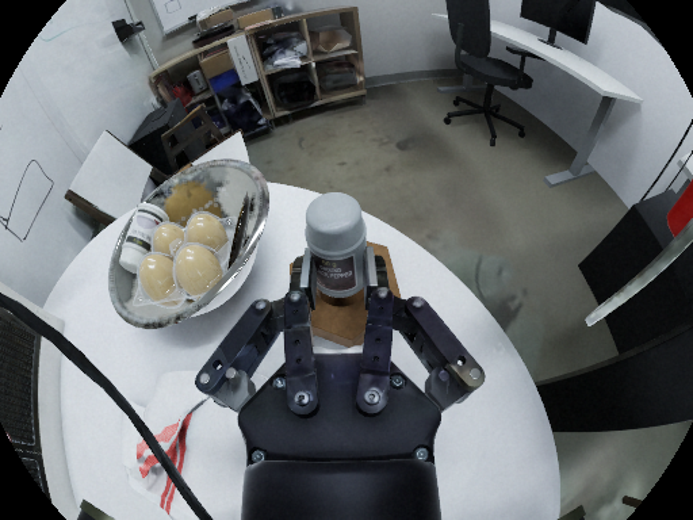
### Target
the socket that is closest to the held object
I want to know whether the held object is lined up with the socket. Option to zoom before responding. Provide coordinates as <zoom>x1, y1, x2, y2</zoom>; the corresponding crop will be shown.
<zoom>270, 210, 420, 360</zoom>
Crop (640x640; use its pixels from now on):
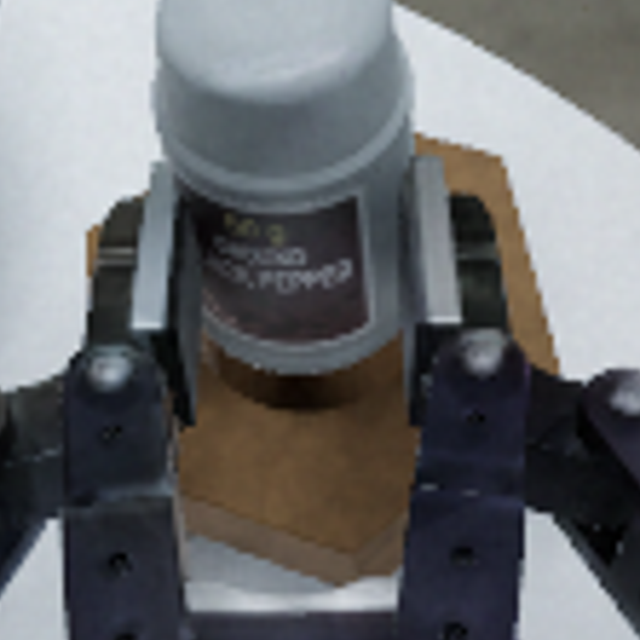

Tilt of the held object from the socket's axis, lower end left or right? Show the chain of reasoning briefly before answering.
Lower end at [304, 263]
50 mm back along its center line: [283, 88]
If it were straight, that would be at [262, 96]
The difference has a component of 22.4 px right
At about 7.02 px/mm, that's 22.4 / 7.02 = 3.2 mm
Its upper end leans asin(3.2 / 50) = 4° that way, so its lower end points left
=> left

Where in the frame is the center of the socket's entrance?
[309, 301]

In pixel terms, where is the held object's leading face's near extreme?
[332, 372]

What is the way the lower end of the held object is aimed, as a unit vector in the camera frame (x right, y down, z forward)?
[0.04, 0.54, 0.84]

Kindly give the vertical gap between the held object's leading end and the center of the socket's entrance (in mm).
14.7 mm

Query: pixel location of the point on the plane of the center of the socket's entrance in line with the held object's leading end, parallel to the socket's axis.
[313, 300]
